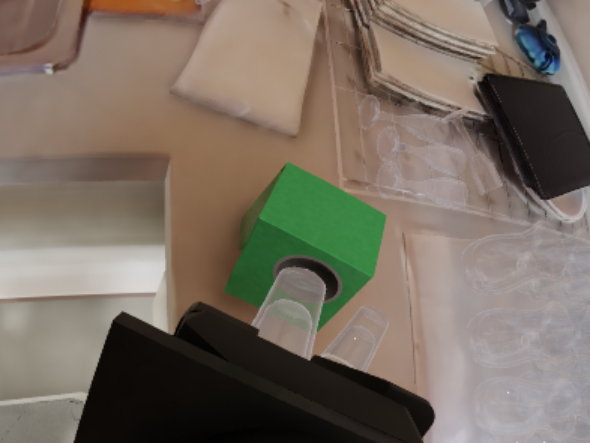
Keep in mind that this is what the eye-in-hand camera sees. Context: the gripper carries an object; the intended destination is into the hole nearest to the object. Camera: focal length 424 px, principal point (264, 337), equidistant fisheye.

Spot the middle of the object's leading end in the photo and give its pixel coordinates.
(302, 282)
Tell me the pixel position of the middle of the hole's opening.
(307, 280)
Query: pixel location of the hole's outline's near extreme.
(314, 260)
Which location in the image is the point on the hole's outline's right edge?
(337, 291)
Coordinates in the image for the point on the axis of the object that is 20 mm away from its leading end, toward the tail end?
(289, 315)
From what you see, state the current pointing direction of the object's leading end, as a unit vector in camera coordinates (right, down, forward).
[0.34, -0.84, 0.43]
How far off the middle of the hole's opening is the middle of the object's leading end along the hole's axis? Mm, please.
2.2 mm
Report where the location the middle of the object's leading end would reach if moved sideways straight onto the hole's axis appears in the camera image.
(305, 284)
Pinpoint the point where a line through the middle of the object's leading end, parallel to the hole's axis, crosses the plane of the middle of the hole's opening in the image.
(303, 278)
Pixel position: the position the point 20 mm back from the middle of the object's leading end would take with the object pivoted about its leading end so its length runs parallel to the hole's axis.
(290, 314)
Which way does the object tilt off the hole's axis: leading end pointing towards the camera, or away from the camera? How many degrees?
4 degrees towards
